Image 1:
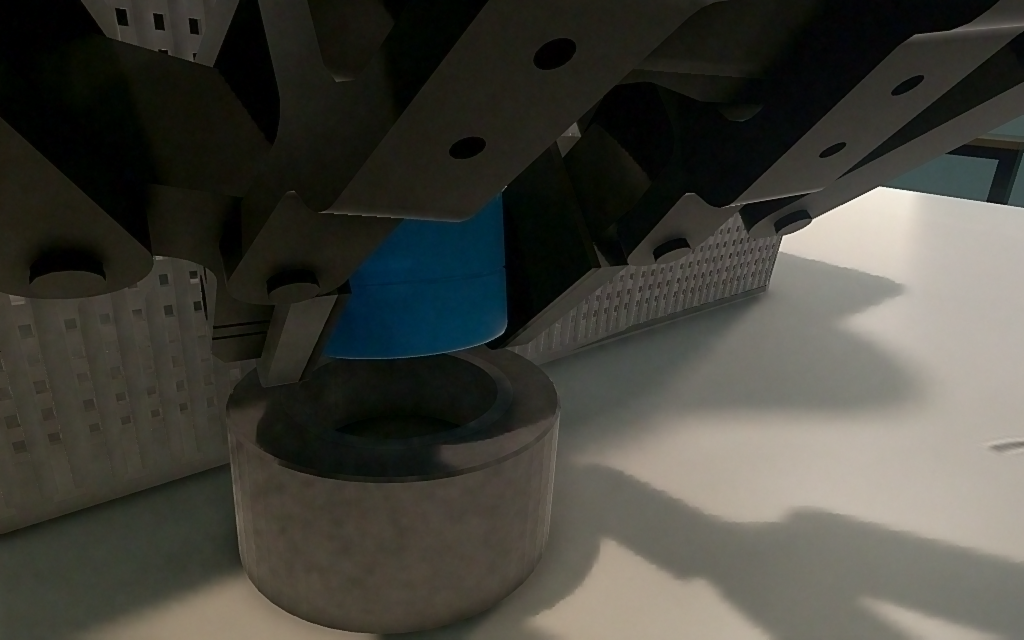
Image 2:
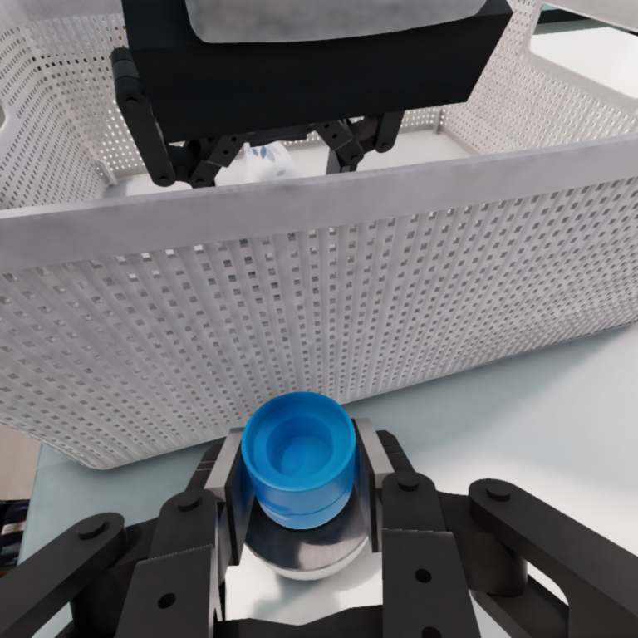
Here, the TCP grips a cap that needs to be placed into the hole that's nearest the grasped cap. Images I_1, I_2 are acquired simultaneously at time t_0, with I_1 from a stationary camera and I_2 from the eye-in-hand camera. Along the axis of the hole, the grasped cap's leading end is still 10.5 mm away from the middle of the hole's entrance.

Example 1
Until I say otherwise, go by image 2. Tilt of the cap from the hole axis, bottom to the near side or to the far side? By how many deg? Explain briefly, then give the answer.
If it were straight, the cap would be seen about 17° from end-on
It's seen about 29° from end-on
Its top leans 29 - 17 = 12° to the far side, so its bottom points to the near side
Final answer: 12 deg to the near side
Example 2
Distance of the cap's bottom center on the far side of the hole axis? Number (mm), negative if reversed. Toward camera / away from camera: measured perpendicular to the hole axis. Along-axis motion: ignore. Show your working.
Image 2: bottom at (305, 478), hole at (304, 477)
Image 1: bottom at (410, 338), hole at (400, 387)
Let g be the gap along the axis, d the offset away from image 2's camera, and s the offset to the right in image 2
s ≈ 0.2 mm
In image 2 it looks -0.3 mm out along the axis: 0.29 g + 0.96 d = -0.3
In image 1 it looks 8.1 mm out along the axis: 0.9 g + 0.39 d + 0.2 s = 8.1
Solving: g = 10.5 mm, d = -3.5 mm
Final answer: -3.5
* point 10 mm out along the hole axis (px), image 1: (400, 334)
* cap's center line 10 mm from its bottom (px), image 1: (405, 279)
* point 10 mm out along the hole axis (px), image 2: (302, 468)
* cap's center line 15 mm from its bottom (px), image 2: (301, 453)
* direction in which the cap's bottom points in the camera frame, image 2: [0.05, 0.79, 0.61]
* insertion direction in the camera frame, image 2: [0.02, 0.64, 0.77]
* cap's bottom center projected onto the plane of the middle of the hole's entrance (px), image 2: (306, 487)
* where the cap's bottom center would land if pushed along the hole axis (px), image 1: (410, 395)
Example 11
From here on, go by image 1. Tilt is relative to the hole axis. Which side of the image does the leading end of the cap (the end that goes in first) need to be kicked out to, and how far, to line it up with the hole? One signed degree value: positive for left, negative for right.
5°
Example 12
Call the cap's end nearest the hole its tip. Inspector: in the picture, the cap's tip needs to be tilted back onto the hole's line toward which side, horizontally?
Left
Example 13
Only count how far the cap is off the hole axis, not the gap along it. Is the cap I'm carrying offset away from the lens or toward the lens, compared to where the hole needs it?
It's offset toward the lens.
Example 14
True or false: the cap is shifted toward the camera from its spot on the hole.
True
